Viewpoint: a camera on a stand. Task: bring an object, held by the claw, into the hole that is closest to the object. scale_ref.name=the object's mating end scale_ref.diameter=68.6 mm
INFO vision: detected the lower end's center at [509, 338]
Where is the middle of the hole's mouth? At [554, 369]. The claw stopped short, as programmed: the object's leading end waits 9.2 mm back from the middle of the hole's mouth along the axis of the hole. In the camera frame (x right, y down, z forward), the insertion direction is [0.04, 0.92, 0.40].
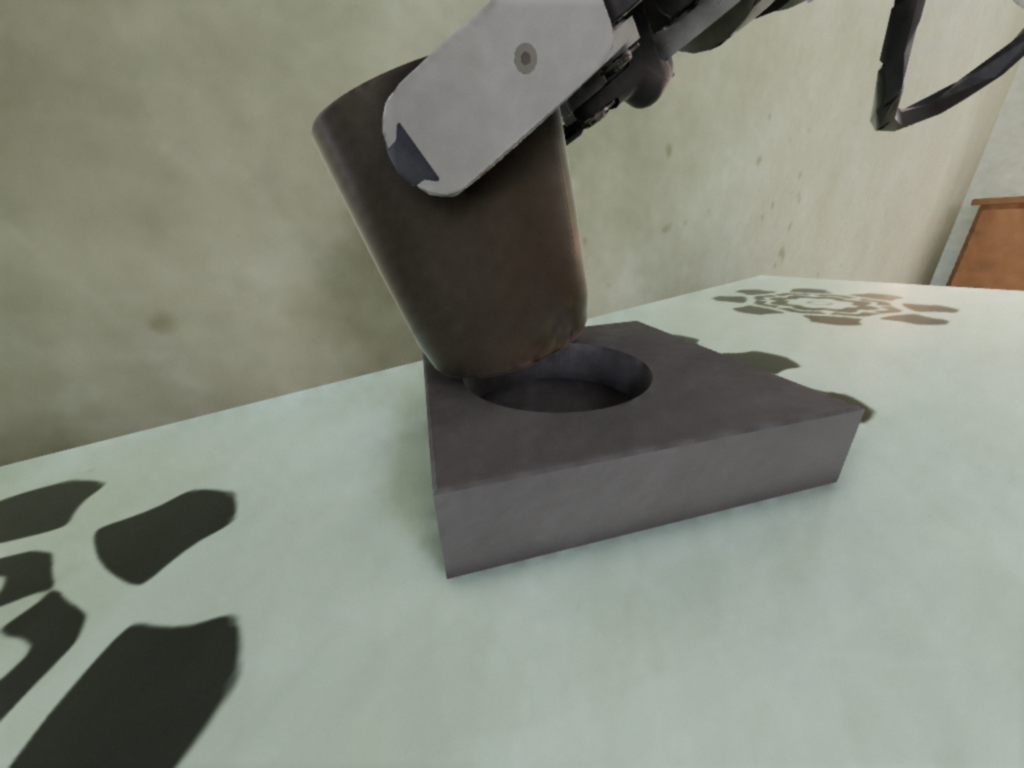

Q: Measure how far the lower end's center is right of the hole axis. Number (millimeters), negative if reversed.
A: -17.6
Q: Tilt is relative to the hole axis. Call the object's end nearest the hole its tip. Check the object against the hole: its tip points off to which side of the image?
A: Right
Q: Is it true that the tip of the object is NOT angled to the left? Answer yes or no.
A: yes
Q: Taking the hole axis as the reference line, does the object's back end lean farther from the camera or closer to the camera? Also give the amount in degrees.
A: 7° closer
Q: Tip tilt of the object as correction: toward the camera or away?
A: As correction, the tip should be tilted 7° toward the camera.
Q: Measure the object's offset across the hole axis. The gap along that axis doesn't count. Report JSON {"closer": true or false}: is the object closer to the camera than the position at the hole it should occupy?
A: {"closer": false}
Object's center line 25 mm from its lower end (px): [489, 278]
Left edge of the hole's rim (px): [464, 371]
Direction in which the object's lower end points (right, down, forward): [0.29, 0.83, 0.47]
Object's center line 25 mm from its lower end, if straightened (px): [506, 274]
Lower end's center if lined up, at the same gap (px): [554, 346]
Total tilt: 15°
